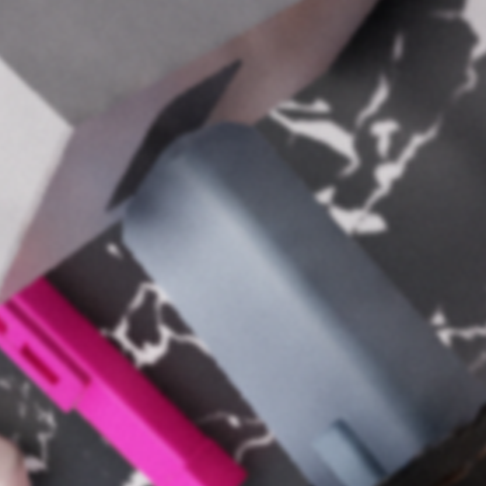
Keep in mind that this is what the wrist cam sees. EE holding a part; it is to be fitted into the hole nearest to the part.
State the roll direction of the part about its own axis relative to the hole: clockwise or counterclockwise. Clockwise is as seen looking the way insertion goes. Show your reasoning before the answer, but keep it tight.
Across its leading end, its midline runs from (147, 208) to (206, 122)
Matched to the hole, that would run from (151, 207) to (202, 123)
So it's rolled about 4° clockwise
Answer: Clockwise
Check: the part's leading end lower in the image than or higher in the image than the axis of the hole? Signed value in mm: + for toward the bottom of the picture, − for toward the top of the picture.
2.8
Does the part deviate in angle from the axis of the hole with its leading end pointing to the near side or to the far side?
Far side
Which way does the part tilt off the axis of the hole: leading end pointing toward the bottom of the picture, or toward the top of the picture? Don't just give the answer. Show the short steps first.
Leading end at (175, 167)
50 mm back along its center line: (401, 440)
If it were straight, that would be at (426, 408)
The difference has a component of 38.7 px toward the bottom of the picture
At about 7.2 px/mm, that's 38.7 / 7.2 = 5.4 mm
Its back end leans asin(5.4 / 50) = 6° that way, so its leading end points toward the top of the picture
Answer: Up
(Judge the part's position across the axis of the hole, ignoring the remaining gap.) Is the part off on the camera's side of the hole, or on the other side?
the other side
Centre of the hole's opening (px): (172, 137)
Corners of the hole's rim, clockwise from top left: (162, 104), (249, 52), (179, 163), (98, 220)
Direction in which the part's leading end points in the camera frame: [-0.63, -0.75, 0.18]
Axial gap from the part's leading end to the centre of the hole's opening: 1.1 mm
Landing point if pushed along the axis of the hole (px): (170, 162)
